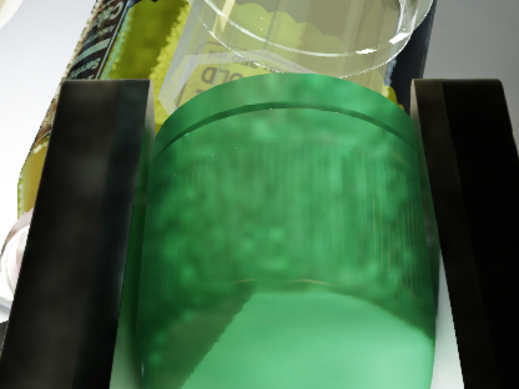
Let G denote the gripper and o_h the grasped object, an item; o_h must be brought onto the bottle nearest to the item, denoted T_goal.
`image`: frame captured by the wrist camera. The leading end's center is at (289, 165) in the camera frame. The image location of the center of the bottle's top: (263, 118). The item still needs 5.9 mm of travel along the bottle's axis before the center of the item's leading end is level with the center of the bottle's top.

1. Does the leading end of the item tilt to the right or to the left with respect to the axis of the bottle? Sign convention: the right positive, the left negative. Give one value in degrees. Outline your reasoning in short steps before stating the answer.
Leading end at (289, 165)
10 mm back along its center line: (289, 263)
If it were straight, that would be at (262, 265)
The difference has a component of 25.1 px to the right
At about 12.18 px/mm, that's 25.1 / 12.18 = 2.1 mm
Its tail end leans asin(2.1 / 10) = 12° that way, so its leading end points to the left
Answer: -12
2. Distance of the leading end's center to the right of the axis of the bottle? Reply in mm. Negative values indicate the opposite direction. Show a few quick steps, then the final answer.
Leading end at (289, 165), bottle at (263, 118)
Gap along the axis ≈ 5.9 mm
Pushed straight on, it lands at (303, 112)
Its miss has a component of 36.6 px to the right
Scale that way ≈ 10.87 px/mm
Offset = 36.6 / 10.87 = 3.4 mm
Answer: 3.4
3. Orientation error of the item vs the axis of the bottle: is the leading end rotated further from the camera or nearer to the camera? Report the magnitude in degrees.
further, 6°
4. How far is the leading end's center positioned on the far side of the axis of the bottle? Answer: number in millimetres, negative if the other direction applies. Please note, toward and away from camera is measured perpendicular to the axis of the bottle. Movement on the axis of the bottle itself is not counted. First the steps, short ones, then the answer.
Leading end at (289, 165), bottle at (263, 118)
Gap along the axis ≈ 5.9 mm
Pushed straight on, it lands at (303, 112)
Its miss has a component of 17.2 px nearer to the camera
Scale that way ≈ 6.39 px/mm
Offset = 17.2 / 6.39 = 2.7 mm
Answer: -2.7
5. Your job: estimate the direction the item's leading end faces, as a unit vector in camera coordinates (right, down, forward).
[-0.02, -0.65, 0.76]
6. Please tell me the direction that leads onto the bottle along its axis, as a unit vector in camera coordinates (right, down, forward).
[0.21, -0.68, 0.70]
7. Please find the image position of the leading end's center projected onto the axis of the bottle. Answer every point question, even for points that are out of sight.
(248, 171)
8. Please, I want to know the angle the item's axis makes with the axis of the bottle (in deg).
13°
